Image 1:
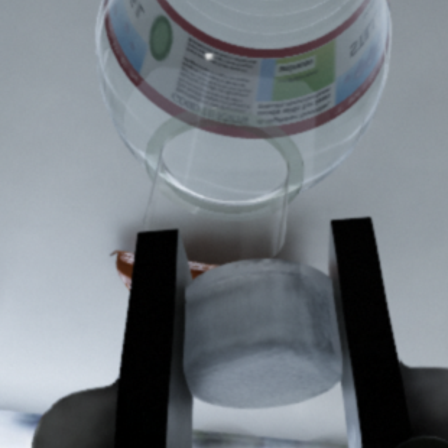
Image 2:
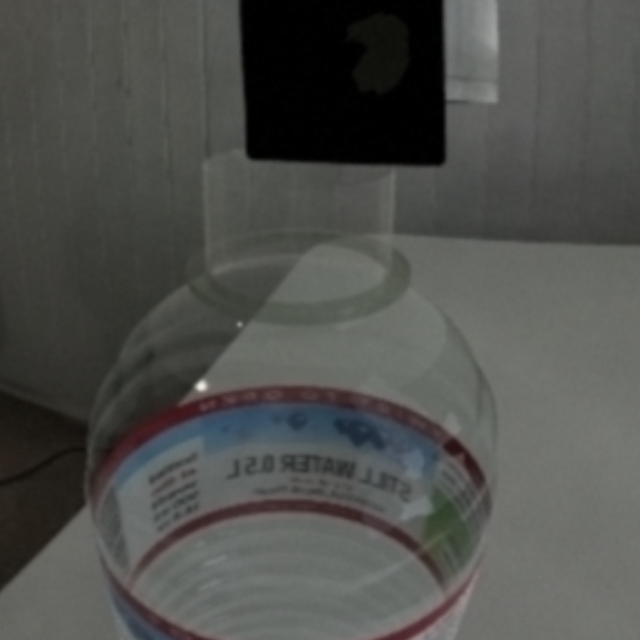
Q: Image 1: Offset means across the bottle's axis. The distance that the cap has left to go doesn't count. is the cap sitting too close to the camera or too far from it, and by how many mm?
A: too far from the camera, 10 mm
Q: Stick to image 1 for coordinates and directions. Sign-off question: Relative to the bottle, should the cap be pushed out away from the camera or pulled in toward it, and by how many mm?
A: In toward the camera, 10 mm
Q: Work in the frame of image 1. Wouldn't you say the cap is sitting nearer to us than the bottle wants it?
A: No
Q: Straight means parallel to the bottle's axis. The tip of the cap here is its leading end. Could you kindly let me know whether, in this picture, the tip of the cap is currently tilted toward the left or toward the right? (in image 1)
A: The tip is tilted toward the left.
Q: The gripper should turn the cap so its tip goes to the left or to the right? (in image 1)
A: So the tip goes to the right.
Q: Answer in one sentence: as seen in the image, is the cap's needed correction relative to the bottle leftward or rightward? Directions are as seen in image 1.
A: Its needed correction is leftward.
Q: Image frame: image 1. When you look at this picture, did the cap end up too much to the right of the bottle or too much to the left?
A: right
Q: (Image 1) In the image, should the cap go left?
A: Yes
